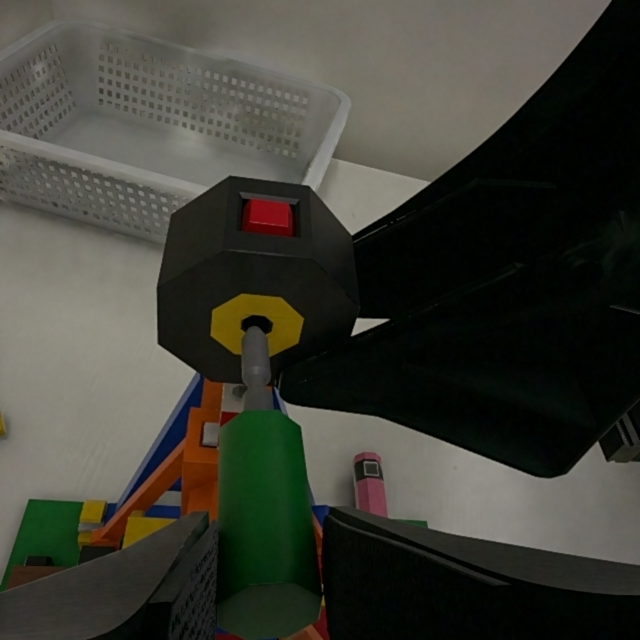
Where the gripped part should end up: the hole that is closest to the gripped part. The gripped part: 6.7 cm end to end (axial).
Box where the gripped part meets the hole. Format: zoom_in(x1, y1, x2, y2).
zoom_in(170, 240, 380, 450)
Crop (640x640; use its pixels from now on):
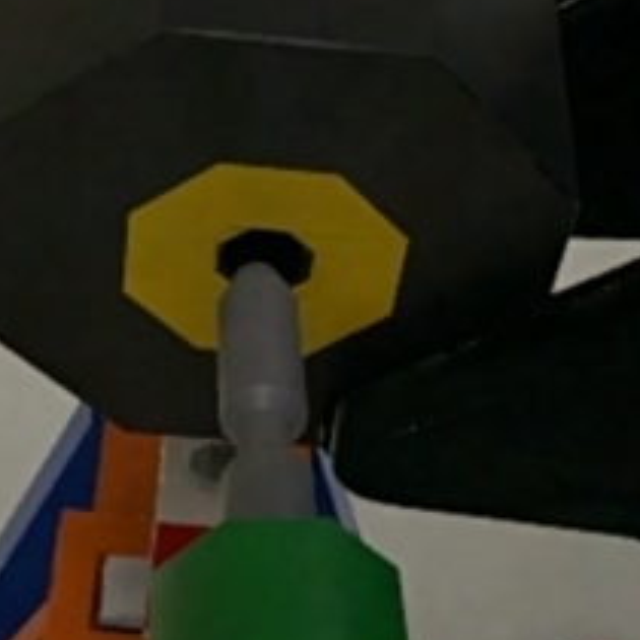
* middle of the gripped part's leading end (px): (256, 276)
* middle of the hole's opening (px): (264, 264)
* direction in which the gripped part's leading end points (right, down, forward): [-0.12, -0.59, 0.80]
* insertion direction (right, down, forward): [-0.05, -0.73, 0.68]
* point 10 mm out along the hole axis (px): (261, 360)
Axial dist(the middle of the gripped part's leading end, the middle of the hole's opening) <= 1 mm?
no
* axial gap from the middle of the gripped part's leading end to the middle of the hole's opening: 7.2 mm
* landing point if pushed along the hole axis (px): (258, 207)
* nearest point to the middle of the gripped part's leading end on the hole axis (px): (262, 332)
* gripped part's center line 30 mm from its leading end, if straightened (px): (244, 621)
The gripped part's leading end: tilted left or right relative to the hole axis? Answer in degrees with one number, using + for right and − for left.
-3
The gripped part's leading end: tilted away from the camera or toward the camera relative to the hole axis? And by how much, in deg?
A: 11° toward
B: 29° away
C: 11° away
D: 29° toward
C
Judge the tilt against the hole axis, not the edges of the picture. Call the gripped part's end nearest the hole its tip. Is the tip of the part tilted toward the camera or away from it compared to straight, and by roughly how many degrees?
Away from the camera, 11°
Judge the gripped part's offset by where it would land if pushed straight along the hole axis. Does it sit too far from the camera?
No.
